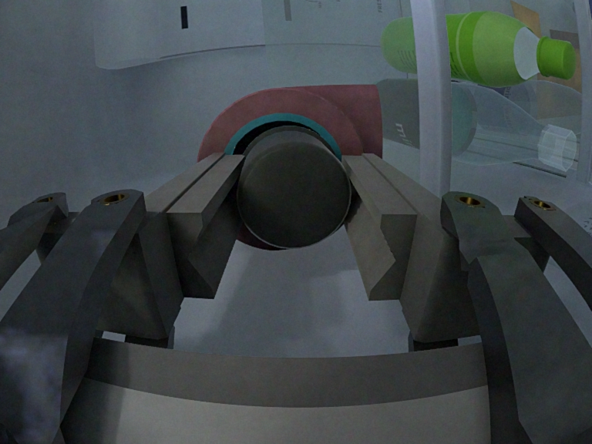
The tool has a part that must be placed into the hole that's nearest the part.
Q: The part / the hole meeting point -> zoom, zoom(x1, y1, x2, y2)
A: zoom(210, 60, 420, 270)
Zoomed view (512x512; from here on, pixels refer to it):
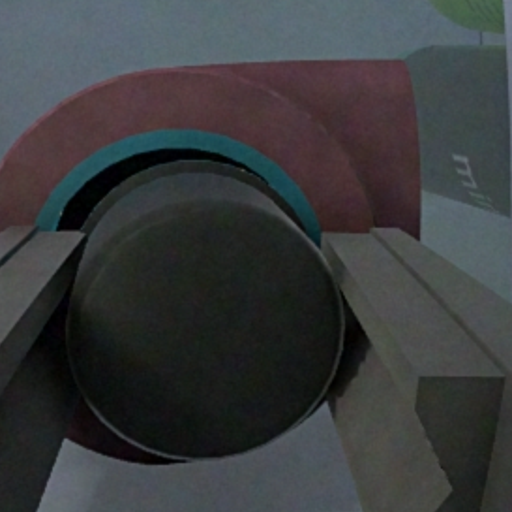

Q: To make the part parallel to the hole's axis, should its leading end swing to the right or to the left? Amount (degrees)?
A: 1° right
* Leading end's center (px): (193, 282)
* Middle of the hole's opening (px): (177, 283)
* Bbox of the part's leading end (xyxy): [70, 160, 313, 394]
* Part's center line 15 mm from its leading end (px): (201, 314)
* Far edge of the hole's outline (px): (198, 404)
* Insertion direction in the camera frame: [-0.08, -0.43, 0.90]
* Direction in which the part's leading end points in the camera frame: [-0.09, -0.42, 0.90]
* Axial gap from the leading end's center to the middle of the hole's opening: 1 mm
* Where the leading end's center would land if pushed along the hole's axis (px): (192, 281)
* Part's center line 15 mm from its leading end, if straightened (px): (199, 314)
